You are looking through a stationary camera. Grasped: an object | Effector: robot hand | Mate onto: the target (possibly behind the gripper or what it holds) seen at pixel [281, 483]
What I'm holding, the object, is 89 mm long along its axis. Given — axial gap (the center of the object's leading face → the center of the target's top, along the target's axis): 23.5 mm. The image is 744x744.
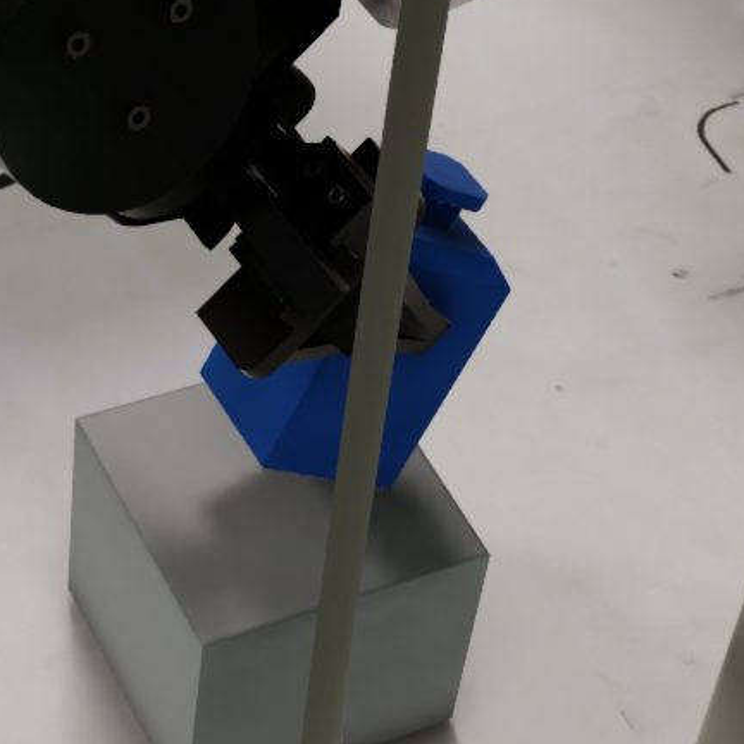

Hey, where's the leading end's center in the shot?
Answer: (294, 431)
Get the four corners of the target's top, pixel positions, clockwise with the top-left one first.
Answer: (73, 415), (351, 337), (492, 553), (202, 647)
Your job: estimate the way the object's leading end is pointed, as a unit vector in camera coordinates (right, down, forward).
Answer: [-0.48, 0.78, 0.41]
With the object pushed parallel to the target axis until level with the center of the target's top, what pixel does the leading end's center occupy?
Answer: (286, 485)
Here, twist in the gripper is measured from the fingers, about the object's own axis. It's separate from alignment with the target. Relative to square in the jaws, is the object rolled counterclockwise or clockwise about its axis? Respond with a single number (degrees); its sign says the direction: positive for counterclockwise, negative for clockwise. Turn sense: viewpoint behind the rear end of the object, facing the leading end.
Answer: -1
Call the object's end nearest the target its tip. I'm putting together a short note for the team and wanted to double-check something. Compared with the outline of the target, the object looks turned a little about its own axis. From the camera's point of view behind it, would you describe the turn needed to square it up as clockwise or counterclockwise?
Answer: Counterclockwise
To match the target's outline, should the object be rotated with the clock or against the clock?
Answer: against
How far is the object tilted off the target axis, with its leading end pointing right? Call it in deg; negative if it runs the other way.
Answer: -20
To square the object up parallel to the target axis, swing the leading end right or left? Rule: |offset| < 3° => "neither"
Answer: right
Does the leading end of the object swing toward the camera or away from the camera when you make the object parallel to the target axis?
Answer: away
